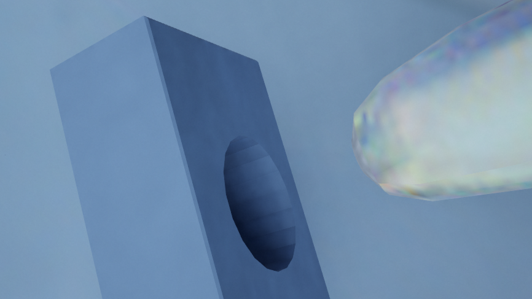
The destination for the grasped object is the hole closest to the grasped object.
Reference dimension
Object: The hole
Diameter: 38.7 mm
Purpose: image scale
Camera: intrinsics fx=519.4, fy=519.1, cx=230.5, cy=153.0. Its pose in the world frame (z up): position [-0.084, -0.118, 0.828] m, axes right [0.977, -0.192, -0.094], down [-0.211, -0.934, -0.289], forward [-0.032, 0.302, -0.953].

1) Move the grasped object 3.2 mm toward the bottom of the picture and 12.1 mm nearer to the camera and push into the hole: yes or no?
No. Tilt the grasped object's back end 3.3 deg toward the bottom of the picture, pivoting on its leading end. Then make that move, and slide it straight in.
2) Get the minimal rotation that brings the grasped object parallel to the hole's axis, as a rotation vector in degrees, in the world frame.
[1, 1, -3]
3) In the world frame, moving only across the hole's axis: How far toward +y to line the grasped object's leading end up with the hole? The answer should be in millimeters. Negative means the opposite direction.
-6.0
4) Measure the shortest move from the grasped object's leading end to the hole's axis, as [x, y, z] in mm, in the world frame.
[-4.9, -6.0, 9.8]
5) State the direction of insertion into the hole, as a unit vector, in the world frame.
[-0.90, 0.00, -0.44]
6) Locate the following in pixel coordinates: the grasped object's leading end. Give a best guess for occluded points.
[360, 157]
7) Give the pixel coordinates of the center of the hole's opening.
[262, 201]
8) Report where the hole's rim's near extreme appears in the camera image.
[230, 212]
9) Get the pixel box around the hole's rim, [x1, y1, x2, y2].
[224, 135, 295, 271]
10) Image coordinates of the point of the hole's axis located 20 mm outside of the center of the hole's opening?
[328, 180]
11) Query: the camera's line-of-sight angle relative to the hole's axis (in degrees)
64.8 deg
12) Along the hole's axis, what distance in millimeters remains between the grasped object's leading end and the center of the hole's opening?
27.1 mm
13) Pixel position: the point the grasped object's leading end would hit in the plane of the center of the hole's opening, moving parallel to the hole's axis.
[275, 185]
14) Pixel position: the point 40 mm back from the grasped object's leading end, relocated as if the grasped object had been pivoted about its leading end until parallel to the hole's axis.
[517, 105]
